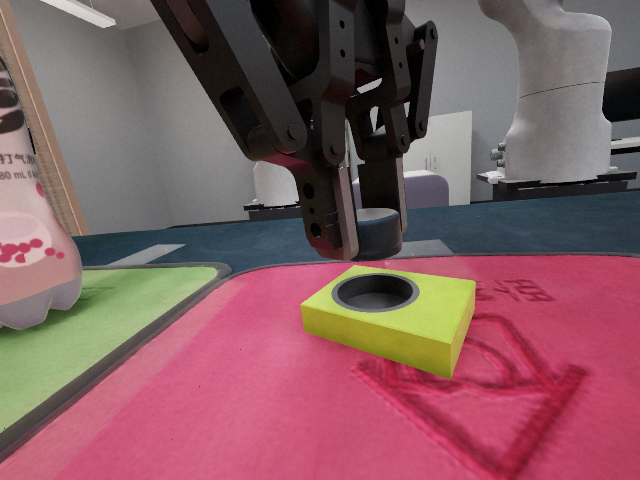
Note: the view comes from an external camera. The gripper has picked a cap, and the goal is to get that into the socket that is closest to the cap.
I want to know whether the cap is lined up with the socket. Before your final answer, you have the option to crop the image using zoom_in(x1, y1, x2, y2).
zoom_in(280, 170, 440, 330)
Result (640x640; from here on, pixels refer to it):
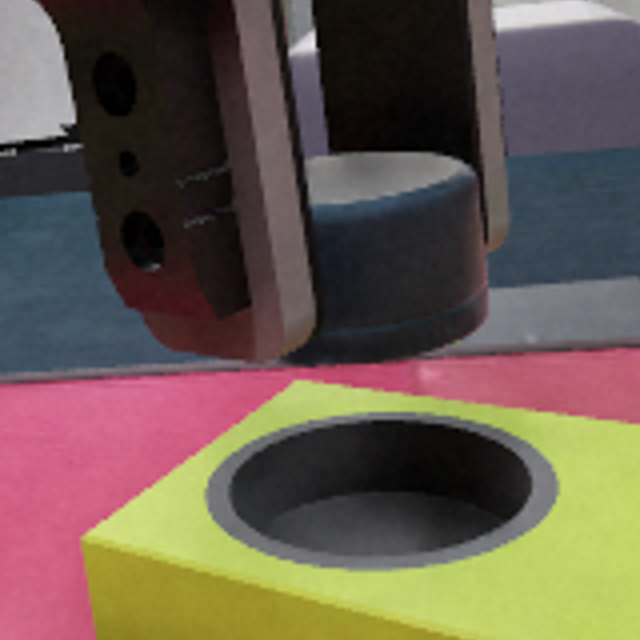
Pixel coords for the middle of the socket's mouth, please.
(376, 480)
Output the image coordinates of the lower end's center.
(352, 319)
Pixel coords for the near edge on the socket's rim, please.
(383, 556)
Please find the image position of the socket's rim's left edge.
(228, 486)
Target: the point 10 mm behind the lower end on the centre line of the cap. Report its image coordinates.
(345, 239)
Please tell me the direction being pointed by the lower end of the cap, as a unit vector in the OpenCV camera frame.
[0.13, 0.95, 0.27]
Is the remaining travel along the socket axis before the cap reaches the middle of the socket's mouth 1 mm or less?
No
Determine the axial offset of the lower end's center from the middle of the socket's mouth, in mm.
18.5
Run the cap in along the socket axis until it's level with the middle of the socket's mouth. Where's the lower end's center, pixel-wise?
(363, 460)
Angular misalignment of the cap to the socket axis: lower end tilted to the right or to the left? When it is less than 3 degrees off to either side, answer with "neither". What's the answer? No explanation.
neither
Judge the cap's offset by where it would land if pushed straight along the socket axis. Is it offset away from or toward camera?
Away
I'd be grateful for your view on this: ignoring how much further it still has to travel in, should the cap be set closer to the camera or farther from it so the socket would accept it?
closer
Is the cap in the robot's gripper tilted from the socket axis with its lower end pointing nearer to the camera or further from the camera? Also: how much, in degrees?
0.4 degrees further
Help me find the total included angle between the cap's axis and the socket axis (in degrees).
0.7
